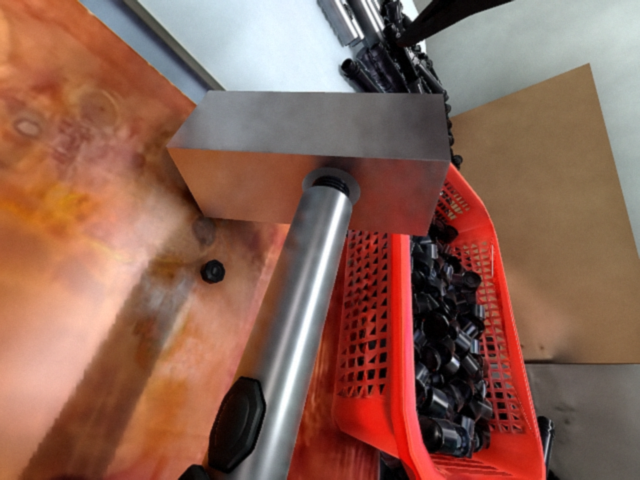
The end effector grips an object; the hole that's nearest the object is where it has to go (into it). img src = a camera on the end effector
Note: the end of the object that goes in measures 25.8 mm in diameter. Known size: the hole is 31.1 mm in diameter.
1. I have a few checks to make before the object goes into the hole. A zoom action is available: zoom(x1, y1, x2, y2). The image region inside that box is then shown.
zoom(160, 110, 460, 410)
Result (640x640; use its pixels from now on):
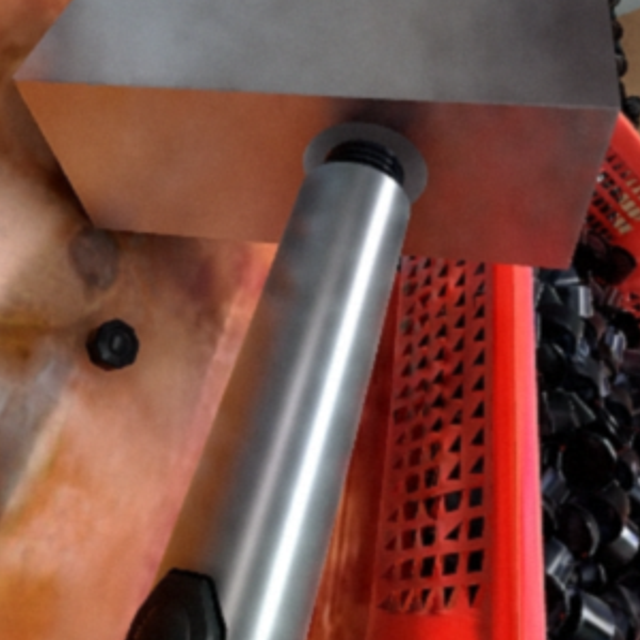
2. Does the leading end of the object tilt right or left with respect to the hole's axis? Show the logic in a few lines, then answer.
Leading end at [366, 165]
50 mm back along its center line: [309, 348]
If it were straight, that would be at [326, 343]
The difference has a component of 15.8 px left
At about 5.12 px/mm, that's 15.8 / 5.12 = 3.1 mm
Its tail end leans asin(3.1 / 50) = 4° that way, so its leading end points right
Final answer: right
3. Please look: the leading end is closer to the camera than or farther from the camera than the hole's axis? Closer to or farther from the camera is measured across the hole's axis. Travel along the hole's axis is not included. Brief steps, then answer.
Leading end at [366, 165], hole at [364, 172]
Gap along the axis ≈ 3.0 mm
Pushed straight in, it lands at [368, 157]
Its miss has a component of 15.4 px closer to the camera
Scale that way ≈ 3.0 px/mm
Offset = 15.4 / 3.0 = 5.1 mm
Final answer: closer
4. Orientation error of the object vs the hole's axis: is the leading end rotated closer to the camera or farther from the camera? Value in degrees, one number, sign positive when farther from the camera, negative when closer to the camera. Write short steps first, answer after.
If it were straight, the object would be seen about 44° from end-on
It's seen about 48° from end-on
Its tail end leans 48 - 44 = 4° farther from the camera, so its leading end points closer to the camera
Final answer: -4
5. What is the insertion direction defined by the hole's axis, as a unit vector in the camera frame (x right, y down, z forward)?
[0.17, -0.79, 0.59]
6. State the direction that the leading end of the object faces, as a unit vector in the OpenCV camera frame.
[0.24, -0.81, 0.53]
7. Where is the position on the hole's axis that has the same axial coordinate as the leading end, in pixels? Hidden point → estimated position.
[362, 180]
